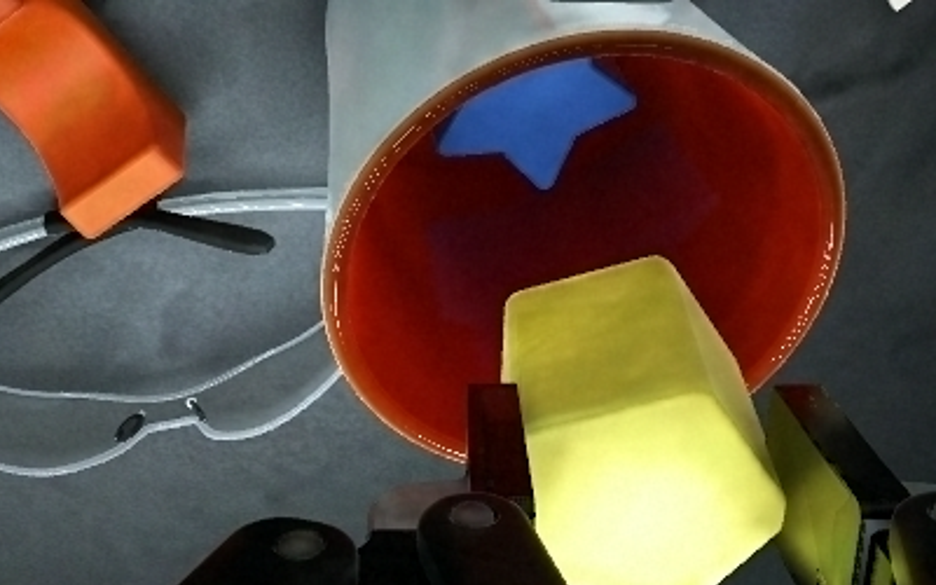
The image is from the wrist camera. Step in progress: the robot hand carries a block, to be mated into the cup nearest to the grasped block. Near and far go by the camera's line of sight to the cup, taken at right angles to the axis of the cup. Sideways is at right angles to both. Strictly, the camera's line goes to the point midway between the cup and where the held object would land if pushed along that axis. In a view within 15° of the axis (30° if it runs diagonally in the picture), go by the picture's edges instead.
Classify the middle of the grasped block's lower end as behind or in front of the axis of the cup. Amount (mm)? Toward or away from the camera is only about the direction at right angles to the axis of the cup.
behind, 7.0 mm
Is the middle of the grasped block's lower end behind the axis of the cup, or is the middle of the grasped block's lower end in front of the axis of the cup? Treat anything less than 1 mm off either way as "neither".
behind
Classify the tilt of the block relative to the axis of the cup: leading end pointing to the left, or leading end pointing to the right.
right
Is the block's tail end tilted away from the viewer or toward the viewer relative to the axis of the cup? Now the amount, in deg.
toward, 11°
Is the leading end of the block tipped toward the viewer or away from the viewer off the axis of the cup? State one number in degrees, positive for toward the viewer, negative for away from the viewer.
-11
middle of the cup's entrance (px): (587, 285)
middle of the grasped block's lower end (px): (608, 362)
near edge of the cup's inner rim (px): (505, 81)
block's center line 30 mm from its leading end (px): (630, 471)
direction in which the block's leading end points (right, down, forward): [0.03, -0.53, 0.85]
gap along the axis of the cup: 12.2 mm
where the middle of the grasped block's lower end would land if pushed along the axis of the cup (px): (590, 318)
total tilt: 12°
